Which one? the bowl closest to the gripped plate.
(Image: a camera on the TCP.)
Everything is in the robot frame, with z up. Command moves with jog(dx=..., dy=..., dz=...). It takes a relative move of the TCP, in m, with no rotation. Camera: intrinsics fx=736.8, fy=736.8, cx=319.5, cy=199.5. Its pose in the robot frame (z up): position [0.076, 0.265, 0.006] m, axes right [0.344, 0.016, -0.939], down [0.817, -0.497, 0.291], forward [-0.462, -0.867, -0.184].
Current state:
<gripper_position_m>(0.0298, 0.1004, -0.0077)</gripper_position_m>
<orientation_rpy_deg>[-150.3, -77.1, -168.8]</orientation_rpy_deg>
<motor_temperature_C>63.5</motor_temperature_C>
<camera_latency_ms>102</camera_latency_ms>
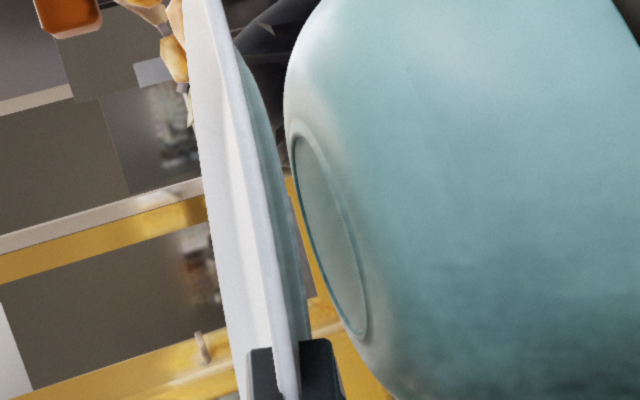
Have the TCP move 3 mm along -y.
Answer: jog(dx=0.0000, dy=-0.0030, dz=0.0000)
